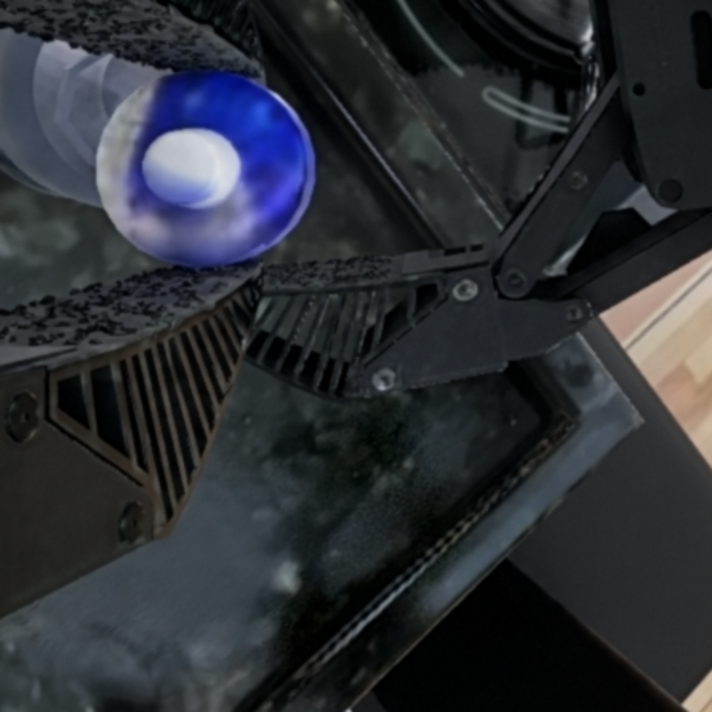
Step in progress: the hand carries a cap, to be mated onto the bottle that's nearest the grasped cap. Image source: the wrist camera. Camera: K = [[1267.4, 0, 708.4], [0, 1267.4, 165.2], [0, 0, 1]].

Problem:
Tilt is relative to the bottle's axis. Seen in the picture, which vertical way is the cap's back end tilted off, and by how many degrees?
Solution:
Up, 5°
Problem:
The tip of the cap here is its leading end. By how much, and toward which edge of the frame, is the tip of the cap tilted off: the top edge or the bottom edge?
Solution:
5° toward the bottom edge
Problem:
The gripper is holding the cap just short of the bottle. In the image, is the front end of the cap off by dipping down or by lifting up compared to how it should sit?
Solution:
down
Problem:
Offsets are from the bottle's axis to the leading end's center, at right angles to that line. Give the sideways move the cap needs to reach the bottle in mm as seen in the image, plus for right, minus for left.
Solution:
-7.9 mm
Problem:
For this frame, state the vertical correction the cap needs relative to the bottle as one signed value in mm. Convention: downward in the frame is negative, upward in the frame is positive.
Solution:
+9.3 mm
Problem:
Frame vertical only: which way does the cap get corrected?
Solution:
Toward the top
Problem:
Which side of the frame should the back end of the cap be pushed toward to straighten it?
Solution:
Right
